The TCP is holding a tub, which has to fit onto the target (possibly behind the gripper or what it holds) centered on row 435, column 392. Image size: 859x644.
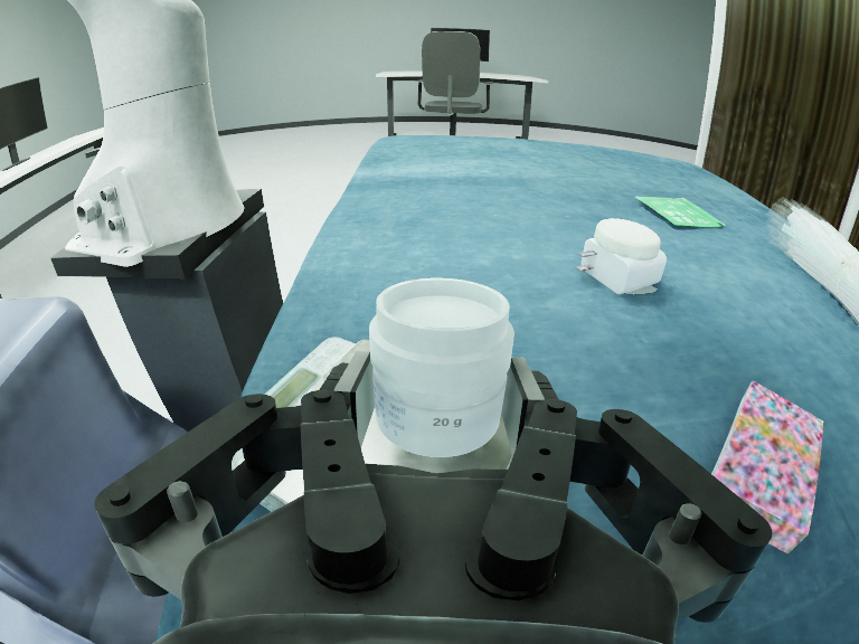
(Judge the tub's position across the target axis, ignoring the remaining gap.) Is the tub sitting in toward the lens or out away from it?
in
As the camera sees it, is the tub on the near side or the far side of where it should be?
the near side
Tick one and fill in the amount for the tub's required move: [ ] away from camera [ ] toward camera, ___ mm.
Away from camera, 6.0 mm
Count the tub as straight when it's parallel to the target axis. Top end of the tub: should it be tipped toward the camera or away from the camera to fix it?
toward
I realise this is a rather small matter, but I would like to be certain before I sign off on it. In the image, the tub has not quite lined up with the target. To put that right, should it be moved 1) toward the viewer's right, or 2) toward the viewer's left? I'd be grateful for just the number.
2
